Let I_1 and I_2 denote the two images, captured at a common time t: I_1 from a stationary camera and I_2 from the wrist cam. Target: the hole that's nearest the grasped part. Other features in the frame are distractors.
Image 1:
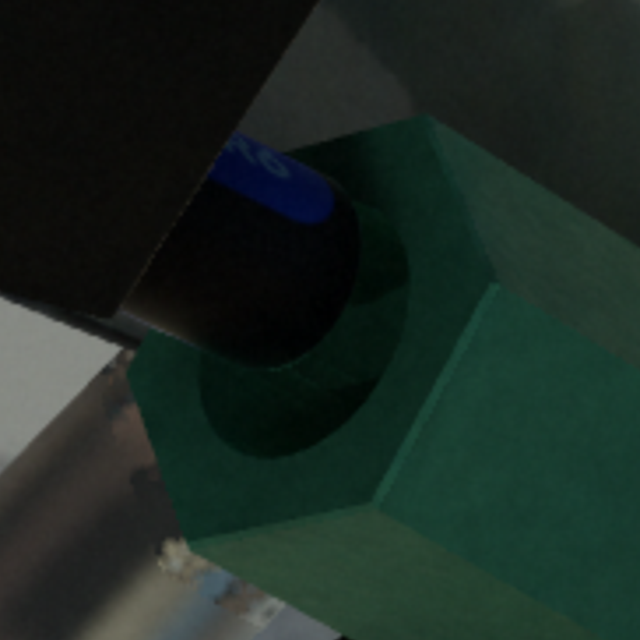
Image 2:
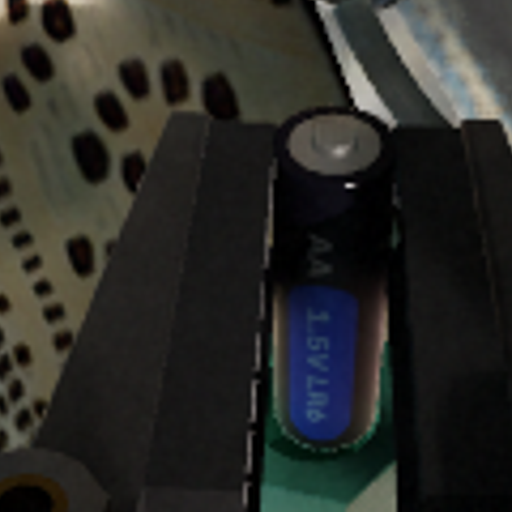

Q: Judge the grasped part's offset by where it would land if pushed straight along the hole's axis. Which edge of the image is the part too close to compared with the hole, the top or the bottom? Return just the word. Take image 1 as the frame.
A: top

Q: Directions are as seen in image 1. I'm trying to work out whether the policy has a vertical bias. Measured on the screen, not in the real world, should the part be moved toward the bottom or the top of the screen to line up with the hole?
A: Bottom

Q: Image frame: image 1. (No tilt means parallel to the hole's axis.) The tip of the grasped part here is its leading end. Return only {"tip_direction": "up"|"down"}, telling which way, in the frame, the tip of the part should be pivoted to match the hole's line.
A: {"tip_direction": "down"}
